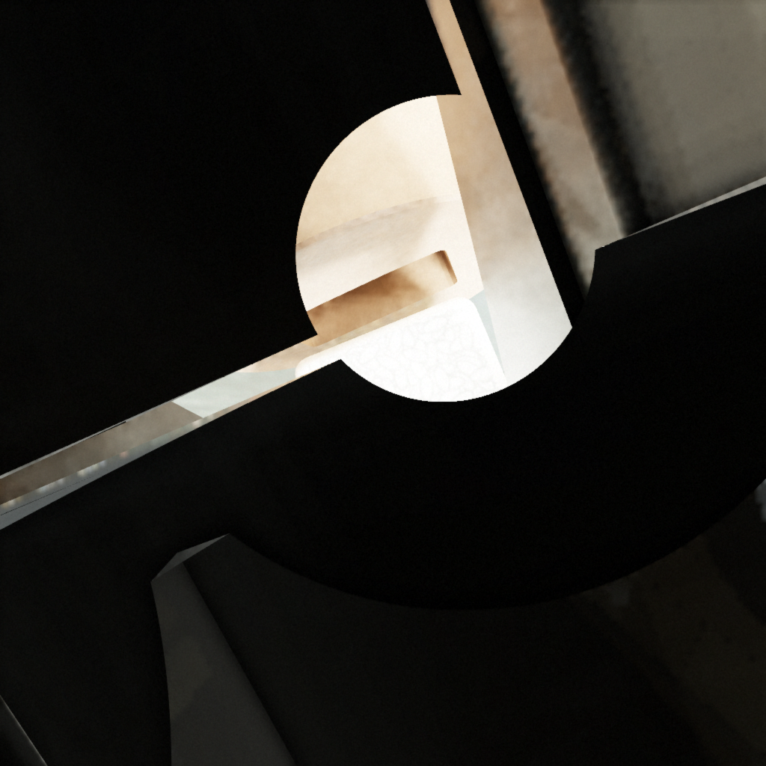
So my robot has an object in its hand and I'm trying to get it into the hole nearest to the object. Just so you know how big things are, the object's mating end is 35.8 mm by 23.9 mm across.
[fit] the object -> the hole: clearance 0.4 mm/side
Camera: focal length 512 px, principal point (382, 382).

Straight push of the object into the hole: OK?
Not yet. Roll the object 6.2° counterclockwise, as seen from its tail end. Then guide it straight in.

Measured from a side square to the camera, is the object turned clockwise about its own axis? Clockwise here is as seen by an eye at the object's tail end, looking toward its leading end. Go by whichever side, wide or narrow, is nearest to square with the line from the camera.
no

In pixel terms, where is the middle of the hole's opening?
(370, 304)

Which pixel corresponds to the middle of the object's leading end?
(385, 338)

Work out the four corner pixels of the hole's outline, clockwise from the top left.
(266, 329), (444, 246), (458, 283), (314, 347)

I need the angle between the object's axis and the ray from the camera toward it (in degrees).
76.1

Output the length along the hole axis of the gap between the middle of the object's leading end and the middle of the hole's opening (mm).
8.0

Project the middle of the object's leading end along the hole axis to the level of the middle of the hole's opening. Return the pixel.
(371, 303)

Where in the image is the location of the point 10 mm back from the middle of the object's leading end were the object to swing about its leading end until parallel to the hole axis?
(402, 383)

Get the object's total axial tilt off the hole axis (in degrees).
0.2
